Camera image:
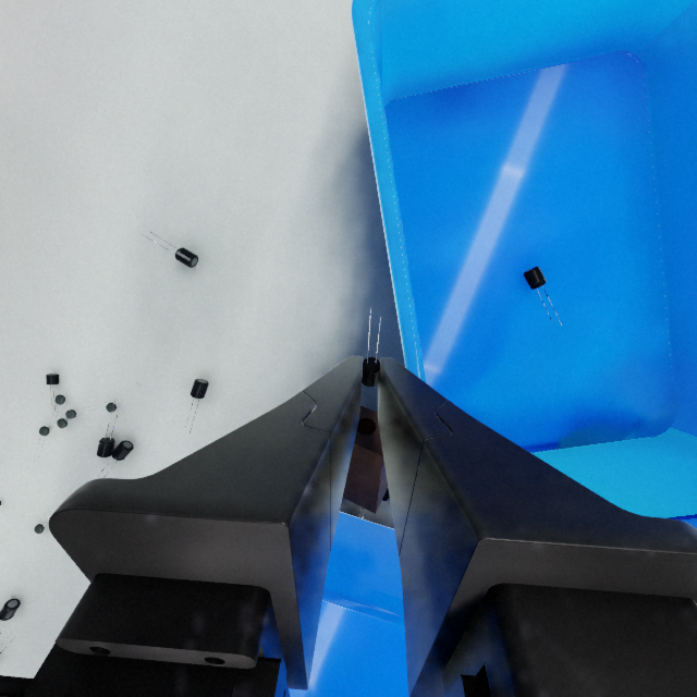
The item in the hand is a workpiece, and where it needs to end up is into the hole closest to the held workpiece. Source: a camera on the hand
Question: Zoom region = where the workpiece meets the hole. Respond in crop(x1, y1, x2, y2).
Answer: crop(260, 290, 470, 500)
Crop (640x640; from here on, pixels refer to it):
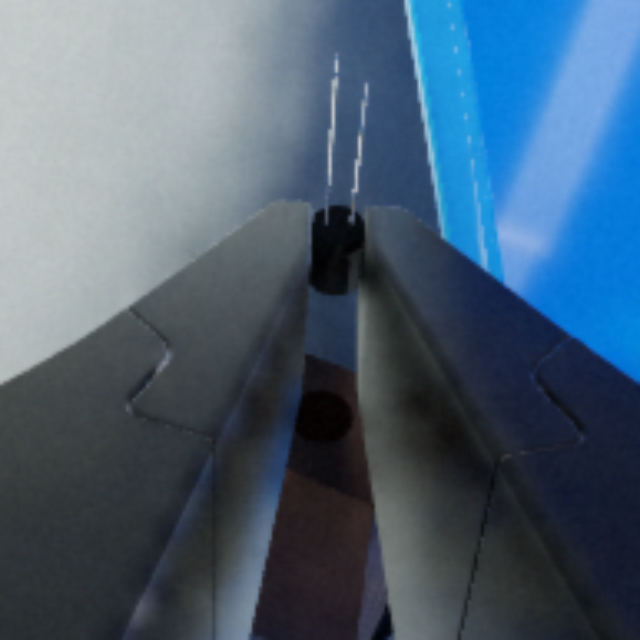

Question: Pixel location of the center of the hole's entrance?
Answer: [321, 416]

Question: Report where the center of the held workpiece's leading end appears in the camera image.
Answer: [333, 275]

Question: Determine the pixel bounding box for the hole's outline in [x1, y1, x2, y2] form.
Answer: [288, 390, 353, 443]

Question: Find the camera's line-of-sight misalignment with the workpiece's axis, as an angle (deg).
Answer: 39.2°

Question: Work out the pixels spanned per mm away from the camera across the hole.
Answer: 6.9

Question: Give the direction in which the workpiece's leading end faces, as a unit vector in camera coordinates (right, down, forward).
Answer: [-0.01, 0.70, 0.72]

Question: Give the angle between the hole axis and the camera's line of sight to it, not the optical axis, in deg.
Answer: 38.0°

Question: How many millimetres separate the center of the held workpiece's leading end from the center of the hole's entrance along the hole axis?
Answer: 22 mm

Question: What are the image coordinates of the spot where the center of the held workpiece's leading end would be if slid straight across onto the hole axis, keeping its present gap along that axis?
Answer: [330, 285]

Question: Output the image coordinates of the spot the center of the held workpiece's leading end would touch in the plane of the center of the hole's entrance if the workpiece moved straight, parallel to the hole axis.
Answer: [324, 406]

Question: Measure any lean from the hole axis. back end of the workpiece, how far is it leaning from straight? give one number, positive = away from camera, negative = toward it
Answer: -6.4°

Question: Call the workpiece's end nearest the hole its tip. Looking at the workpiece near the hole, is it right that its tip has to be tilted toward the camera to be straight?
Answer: Yes

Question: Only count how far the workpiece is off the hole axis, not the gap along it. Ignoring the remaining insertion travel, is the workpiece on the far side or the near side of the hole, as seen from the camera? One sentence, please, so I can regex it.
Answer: It is on the far side.
